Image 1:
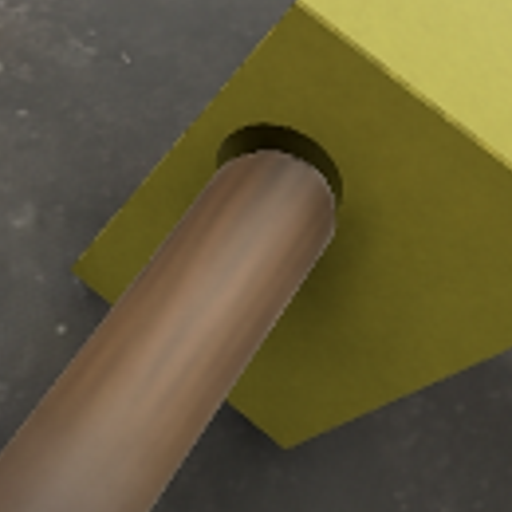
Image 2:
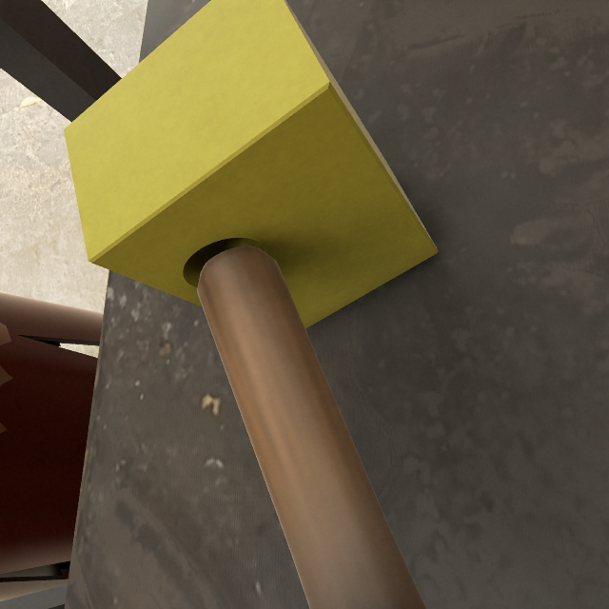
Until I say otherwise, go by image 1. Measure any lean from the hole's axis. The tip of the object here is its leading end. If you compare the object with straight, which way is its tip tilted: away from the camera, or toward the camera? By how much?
Toward the camera, 4 degrees

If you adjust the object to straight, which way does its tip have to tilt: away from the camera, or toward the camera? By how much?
Away from the camera, 4 degrees

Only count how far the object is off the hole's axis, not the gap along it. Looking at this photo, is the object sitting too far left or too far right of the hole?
It's sitting too far right.
